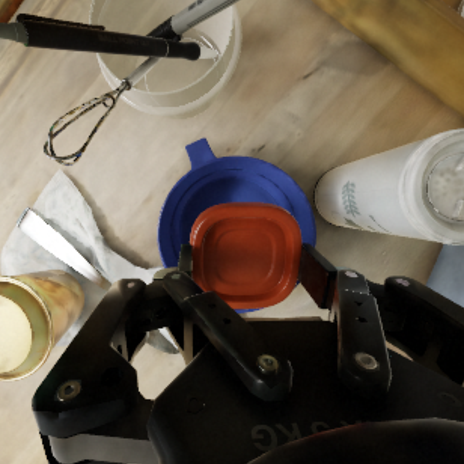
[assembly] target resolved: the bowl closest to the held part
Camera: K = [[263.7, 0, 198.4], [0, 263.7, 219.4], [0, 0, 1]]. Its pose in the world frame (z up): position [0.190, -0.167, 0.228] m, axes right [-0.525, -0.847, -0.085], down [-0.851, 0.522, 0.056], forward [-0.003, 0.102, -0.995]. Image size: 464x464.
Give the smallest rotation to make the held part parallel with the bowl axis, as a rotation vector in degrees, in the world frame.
[1, 13, 0]
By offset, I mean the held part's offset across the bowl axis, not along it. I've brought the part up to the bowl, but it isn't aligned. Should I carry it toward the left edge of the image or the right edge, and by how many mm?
The left edge, 5 mm
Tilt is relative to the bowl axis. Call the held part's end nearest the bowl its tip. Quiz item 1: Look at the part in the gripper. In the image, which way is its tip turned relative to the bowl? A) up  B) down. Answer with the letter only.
A
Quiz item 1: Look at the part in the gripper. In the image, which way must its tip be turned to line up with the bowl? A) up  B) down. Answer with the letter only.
B
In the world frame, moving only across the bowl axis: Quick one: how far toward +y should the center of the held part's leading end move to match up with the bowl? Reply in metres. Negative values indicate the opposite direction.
-0.001
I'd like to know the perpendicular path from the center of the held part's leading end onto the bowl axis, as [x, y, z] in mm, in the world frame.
[11.7, -1.4, 0.0]
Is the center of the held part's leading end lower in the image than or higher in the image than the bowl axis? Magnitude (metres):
0.011 m lower
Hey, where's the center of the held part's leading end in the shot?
[243, 255]
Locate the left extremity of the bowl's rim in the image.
[159, 235]
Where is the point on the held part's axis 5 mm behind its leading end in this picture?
[245, 258]
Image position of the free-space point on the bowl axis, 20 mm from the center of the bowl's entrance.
[236, 239]
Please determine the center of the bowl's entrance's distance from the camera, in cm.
17.7 cm
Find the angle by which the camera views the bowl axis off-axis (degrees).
7
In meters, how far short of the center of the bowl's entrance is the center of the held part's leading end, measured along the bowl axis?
Unclear from nearly end-on: probably 0.008 to 0.027 m. A side view would settle it.
